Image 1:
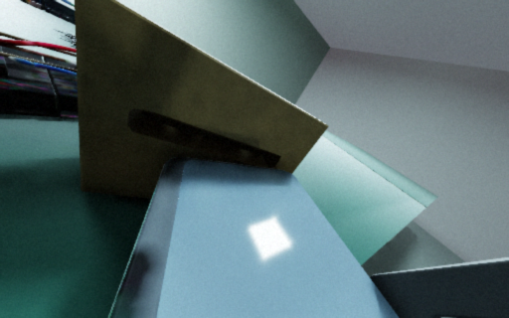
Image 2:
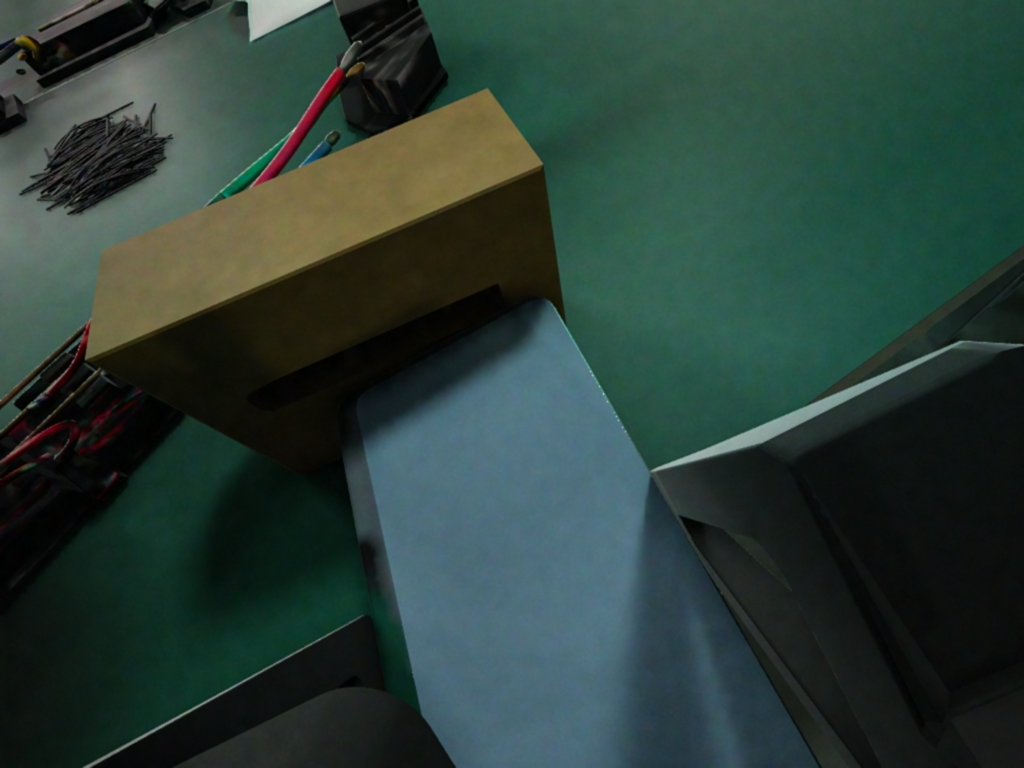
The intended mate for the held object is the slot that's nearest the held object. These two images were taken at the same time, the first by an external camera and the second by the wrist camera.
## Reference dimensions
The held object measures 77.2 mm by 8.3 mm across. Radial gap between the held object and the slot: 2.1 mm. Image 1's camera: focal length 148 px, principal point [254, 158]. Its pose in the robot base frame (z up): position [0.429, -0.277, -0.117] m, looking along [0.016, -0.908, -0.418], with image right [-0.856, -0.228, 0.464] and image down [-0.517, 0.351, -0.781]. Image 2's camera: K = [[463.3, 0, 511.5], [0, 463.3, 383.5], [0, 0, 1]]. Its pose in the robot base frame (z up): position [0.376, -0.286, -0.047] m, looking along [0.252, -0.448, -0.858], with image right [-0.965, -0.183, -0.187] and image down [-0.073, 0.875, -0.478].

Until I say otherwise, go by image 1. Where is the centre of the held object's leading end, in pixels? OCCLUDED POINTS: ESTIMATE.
[237, 167]
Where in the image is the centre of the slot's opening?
[220, 145]
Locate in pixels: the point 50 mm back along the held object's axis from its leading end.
[260, 250]
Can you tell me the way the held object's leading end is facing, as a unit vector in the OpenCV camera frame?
[-0.26, -0.56, 0.79]
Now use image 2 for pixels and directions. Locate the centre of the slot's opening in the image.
[379, 350]
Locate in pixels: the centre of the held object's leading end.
[438, 350]
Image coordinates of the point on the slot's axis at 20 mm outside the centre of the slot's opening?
[394, 403]
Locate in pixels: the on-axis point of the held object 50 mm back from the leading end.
[488, 489]
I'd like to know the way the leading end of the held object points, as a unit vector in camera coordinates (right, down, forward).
[-0.35, -0.77, 0.53]
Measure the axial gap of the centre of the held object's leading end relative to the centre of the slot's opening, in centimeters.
0.0 cm
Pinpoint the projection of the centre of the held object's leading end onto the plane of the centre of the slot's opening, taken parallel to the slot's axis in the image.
[437, 349]
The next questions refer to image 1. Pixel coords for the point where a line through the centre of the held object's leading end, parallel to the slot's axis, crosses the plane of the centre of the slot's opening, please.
[236, 166]
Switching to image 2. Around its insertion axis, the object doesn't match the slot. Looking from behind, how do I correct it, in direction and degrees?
Clockwise by 8°
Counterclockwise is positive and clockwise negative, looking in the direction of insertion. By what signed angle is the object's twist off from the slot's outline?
+8°
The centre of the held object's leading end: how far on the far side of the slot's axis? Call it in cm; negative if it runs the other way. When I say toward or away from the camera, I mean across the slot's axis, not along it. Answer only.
0.8
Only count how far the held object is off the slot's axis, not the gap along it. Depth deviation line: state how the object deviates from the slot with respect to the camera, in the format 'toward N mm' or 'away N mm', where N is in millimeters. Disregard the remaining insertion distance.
away 8 mm
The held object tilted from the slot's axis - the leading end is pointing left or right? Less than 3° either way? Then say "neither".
neither
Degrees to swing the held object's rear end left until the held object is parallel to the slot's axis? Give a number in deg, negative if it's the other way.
0
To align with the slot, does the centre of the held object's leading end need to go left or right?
left
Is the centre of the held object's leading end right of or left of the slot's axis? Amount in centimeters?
right, 1.7 cm
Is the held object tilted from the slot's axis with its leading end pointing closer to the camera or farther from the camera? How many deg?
farther, 1°
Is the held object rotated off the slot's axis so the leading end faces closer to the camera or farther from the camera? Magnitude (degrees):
farther, 1°
